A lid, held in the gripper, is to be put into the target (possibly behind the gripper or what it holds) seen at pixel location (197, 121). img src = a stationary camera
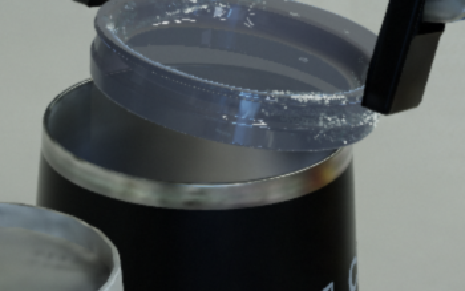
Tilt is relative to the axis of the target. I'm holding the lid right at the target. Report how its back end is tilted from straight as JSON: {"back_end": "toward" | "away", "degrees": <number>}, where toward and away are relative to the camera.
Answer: {"back_end": "away", "degrees": 3}
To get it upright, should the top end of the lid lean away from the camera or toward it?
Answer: toward
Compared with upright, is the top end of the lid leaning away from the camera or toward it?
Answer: away
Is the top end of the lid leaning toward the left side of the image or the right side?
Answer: Right side
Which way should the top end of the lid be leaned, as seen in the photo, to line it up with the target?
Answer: Left
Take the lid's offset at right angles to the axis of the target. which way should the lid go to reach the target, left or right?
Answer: left
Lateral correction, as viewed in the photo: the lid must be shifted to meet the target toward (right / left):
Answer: Left
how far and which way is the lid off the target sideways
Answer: 9 mm right
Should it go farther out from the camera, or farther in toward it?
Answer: Farther out from the camera, 4 mm.
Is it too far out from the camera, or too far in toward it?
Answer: Too far in toward the camera, 4 mm.
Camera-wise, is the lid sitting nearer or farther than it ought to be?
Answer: nearer
